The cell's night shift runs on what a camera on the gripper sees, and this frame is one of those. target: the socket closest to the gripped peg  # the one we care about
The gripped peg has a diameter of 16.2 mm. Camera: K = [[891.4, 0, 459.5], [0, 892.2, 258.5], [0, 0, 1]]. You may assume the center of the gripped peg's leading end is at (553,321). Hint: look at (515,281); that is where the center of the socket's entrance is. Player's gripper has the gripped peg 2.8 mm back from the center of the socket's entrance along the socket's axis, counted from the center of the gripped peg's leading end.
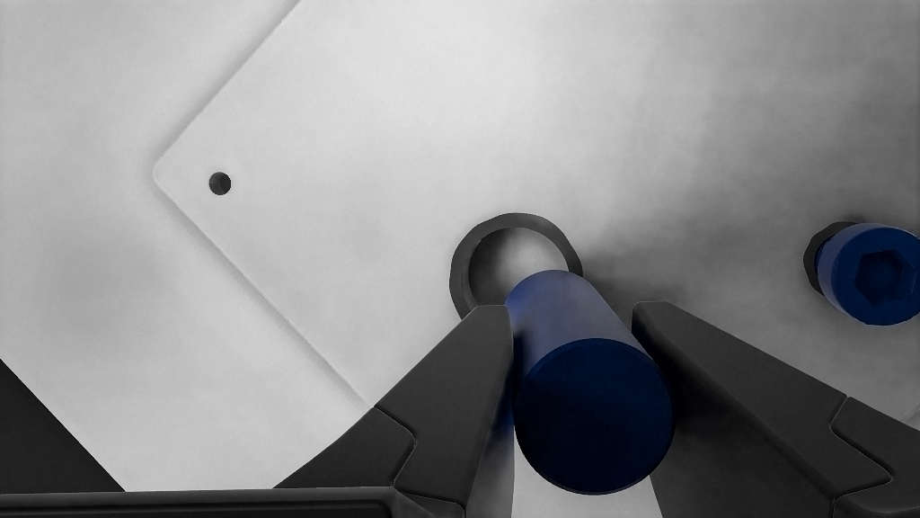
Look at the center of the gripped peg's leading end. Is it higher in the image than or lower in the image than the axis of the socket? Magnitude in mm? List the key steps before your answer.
Leading end at (553,321), socket at (515,281)
Gap along the axis ≈ 2.8 mm
Pushed straight in, it lands at (554,318)
Its miss has a component of 35.6 px toward the bottom of the picture
Scale that way ≈ 6.31 px/mm
Offset = 35.6 / 6.31 = 5.6 mm
So: Lower, 5.6 mm

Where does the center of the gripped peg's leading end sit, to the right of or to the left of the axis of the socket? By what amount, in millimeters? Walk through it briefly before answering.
Leading end at (553,321), socket at (515,281)
Gap along the axis ≈ 2.8 mm
Pushed straight in, it lands at (554,318)
Its miss has a component of 39.8 px to the right
Scale that way ≈ 6.38 px/mm
Offset = 39.8 / 6.38 = 6.2 mm
So: Right, 6.2 mm

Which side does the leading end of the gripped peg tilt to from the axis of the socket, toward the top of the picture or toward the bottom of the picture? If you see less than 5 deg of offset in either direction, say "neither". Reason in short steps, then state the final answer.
Leading end at (553,321)
30 mm back along its center line: (574,370)
If it were straight, that would be at (540,365)
The difference has a component of 4.2 px toward the bottom of the picture
At about 8.14 px/mm, that's 4.2 / 8.14 = 0.5 mm
Its back end leans asin(0.5 / 30) = 1° that way, so its leading end points toward the top of the picture
So: neither

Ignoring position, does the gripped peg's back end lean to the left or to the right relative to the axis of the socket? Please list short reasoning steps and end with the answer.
Leading end at (553,321)
30 mm back along its center line: (574,370)
If it were straight, that would be at (540,365)
The difference has a component of 34.6 px to the right
At about 8.34 px/mm, that's 34.6 / 8.34 = 4.1 mm
Its back end leans asin(4.1 / 30) = 8° that way, so its leading end points to the left
So: Right

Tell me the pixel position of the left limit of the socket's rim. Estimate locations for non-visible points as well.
(460,280)

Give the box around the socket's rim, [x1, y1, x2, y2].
[461, 227, 569, 334]
